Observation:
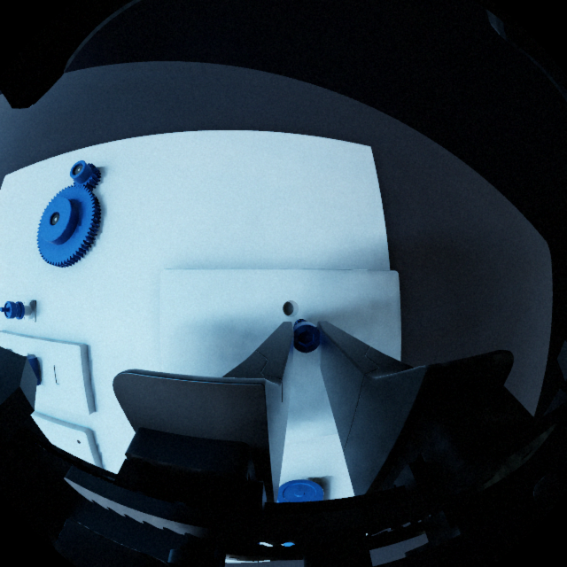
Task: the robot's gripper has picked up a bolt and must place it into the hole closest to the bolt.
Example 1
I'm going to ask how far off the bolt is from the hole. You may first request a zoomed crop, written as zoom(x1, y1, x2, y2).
zoom(250, 290, 350, 390)
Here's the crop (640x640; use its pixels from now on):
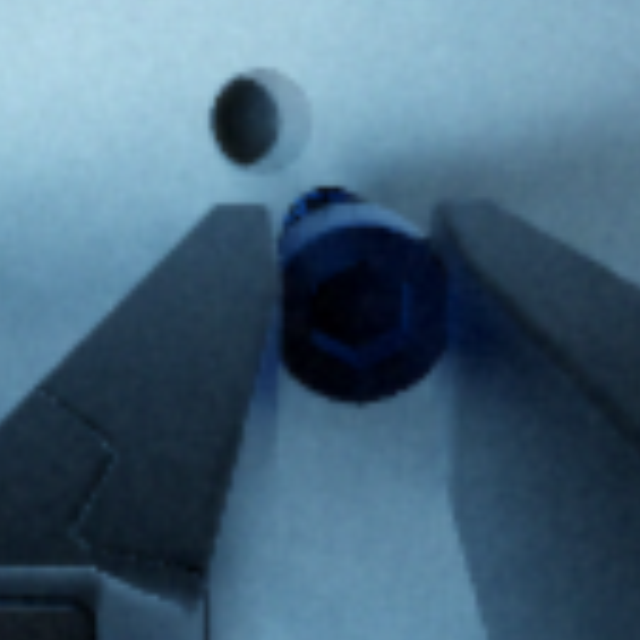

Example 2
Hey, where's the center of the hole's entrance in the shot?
x=262, y=120

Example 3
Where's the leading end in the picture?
x=328, y=232

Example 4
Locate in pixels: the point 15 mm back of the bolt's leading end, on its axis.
x=344, y=272

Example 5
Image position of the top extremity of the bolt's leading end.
x=328, y=185

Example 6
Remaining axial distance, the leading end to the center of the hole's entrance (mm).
Can't tell exactly when looking along the axis: about 3 to 17 mm. A look from the side would help.

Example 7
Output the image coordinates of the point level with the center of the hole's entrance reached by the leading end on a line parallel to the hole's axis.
x=303, y=226

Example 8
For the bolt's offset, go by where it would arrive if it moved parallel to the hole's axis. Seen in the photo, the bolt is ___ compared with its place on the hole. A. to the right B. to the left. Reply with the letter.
A

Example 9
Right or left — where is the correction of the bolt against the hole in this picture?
Left

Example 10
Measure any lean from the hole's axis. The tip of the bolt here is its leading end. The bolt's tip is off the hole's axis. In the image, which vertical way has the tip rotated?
Up

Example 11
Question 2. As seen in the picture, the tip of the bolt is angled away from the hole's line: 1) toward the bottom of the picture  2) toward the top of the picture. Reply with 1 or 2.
2

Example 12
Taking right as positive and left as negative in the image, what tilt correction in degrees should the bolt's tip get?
-9°

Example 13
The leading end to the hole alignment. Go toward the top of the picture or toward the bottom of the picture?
up

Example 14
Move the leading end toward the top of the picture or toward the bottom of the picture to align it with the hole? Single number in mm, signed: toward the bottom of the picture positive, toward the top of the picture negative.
-9.4
